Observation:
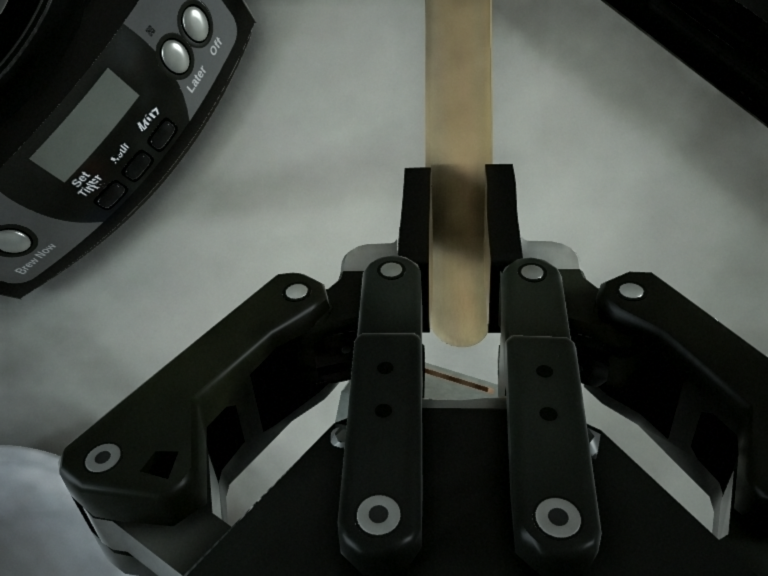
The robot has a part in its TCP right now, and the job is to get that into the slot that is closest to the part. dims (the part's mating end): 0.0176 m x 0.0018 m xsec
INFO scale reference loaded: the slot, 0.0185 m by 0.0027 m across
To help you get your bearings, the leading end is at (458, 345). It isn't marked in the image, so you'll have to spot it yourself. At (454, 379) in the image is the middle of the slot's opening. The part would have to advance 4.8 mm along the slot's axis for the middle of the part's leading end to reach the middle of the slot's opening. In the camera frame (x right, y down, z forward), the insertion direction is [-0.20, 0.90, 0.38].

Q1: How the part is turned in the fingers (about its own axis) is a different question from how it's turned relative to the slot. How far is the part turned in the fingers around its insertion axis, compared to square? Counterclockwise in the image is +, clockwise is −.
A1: -13.7°

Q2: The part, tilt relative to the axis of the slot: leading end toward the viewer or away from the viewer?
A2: away

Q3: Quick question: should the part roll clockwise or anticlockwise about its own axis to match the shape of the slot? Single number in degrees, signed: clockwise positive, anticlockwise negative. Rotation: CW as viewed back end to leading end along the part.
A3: -3.0

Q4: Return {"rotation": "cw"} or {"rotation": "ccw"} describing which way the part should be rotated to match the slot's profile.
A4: {"rotation": "ccw"}

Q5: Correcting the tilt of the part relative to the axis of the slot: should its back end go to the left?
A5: no

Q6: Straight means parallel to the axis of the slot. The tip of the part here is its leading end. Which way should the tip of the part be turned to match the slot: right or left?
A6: Left

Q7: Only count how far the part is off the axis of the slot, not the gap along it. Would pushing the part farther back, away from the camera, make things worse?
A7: Yes
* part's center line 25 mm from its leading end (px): (458, 264)
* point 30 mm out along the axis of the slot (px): (482, 278)
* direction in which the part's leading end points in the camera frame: [0.04, 0.90, 0.44]
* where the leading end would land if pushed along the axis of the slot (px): (454, 360)
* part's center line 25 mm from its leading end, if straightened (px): (480, 264)
